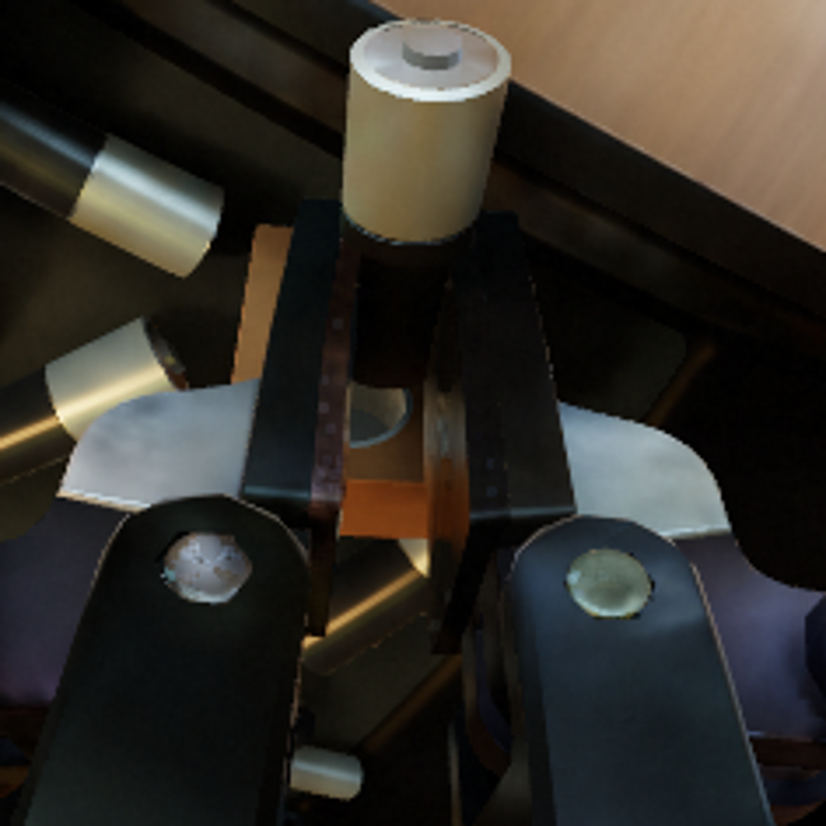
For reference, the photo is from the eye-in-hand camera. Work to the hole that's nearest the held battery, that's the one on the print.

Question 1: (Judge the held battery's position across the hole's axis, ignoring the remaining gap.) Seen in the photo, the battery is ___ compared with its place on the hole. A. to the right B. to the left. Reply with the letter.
A

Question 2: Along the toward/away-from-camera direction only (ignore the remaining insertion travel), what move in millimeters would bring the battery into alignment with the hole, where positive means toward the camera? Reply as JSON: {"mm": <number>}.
{"mm": 1.8}

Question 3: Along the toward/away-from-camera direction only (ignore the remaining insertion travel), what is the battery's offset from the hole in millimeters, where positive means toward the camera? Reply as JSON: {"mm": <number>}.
{"mm": -1.8}
